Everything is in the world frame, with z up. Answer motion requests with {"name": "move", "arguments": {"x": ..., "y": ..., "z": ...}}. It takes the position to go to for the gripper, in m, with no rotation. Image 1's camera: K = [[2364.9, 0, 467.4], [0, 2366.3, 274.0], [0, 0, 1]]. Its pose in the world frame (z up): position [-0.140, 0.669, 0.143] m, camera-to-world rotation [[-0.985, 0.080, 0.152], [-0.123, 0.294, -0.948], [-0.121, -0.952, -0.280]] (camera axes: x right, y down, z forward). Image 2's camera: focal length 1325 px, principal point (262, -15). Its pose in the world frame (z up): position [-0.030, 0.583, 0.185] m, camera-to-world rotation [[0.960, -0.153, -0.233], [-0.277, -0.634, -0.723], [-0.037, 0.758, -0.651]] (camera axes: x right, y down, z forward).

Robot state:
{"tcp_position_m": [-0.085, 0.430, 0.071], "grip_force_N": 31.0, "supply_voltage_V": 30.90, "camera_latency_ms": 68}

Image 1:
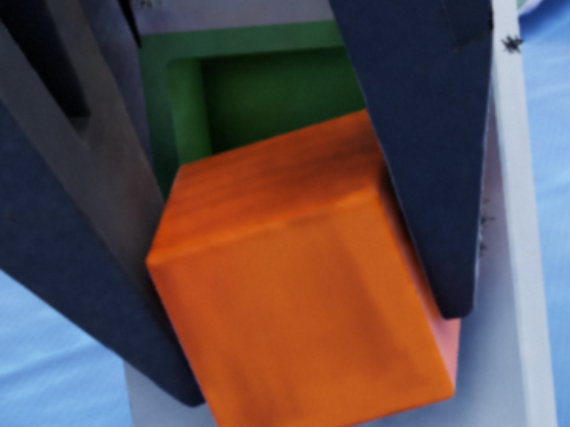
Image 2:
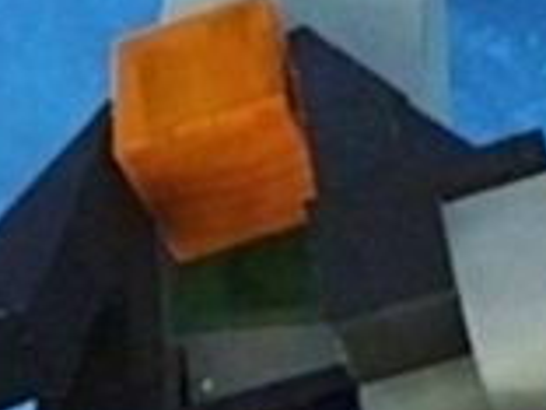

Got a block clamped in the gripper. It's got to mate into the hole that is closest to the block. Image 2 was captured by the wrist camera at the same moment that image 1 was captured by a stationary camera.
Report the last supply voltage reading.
30.90 V
